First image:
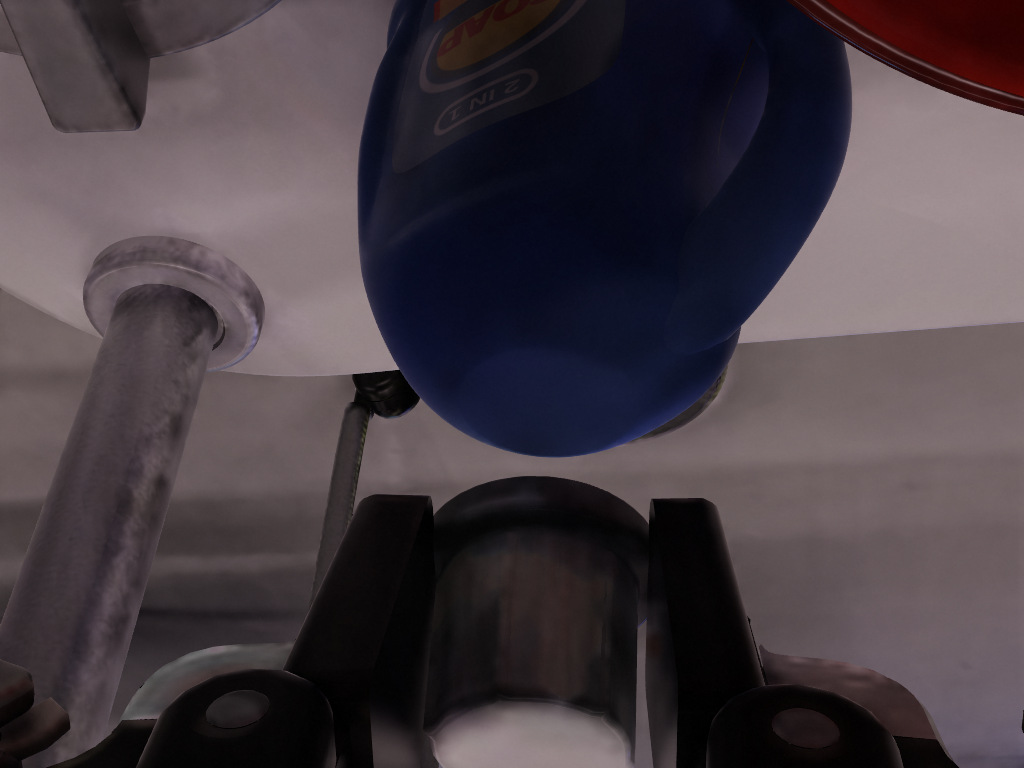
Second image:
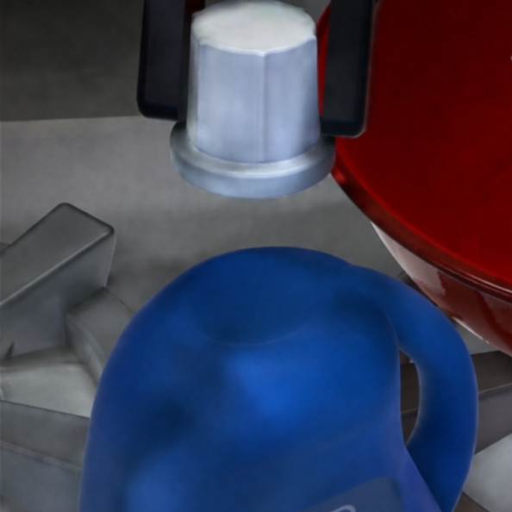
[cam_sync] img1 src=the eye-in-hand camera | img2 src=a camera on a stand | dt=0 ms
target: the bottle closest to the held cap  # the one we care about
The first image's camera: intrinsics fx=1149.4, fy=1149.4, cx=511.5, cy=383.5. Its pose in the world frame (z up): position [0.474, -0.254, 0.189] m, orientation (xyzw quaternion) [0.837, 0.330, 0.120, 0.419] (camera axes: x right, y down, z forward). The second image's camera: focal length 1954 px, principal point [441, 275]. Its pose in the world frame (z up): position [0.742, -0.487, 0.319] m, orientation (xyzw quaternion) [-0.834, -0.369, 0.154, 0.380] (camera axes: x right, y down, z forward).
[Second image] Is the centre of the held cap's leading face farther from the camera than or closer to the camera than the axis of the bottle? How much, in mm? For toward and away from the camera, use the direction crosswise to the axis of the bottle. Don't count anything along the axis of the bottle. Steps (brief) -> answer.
The second image: leading end at [253, 159], bottle at [251, 295]
The first image: leading end at [540, 554], bottle at [549, 404]
Let g be the gap along the axis, d the offset away from the second image's camera, and s the offset to the right in the second image
s ≈ 1.4 mm
In the second image it looks 21.7 mm out along the axis: 0.74 g + 0.67 d = 21.7
In the first image it looks 16.4 mm out along the axis: 0.79 g - 0.59 d - 0.14 s = 16.4
Solving: g = 24.8 mm, d = 5.0 mm
=> 5.0 mm farther
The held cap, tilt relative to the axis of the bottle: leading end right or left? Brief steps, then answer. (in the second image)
Leading end at [253, 159]
20 mm back along its center line: [253, 45]
If it were straight, that would be at [247, 56]
The difference has a component of 6.2 px right
At about 6.55 px/mm, that's 6.2 / 6.55 = 0.9 mm
Its rear end leans asin(0.9 / 20) = 3° that way, so its leading end points left
=> left
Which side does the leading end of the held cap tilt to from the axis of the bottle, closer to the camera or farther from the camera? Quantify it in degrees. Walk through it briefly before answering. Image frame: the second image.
If it were straight, the held cap would be seen about 52° from end-on
It's seen about 61° from end-on
Its rear end leans 61 - 52 = 9° farther from the camera, so its leading end points closer to the camera
=> 9 degrees closer
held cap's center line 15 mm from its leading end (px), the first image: [534, 672]
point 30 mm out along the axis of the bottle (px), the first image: [534, 620]
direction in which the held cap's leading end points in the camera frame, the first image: [0.06, -0.68, 0.73]
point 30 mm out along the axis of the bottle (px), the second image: [244, 152]
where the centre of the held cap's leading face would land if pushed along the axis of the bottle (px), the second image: [259, 274]
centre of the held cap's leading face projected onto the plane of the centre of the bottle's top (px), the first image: [552, 378]
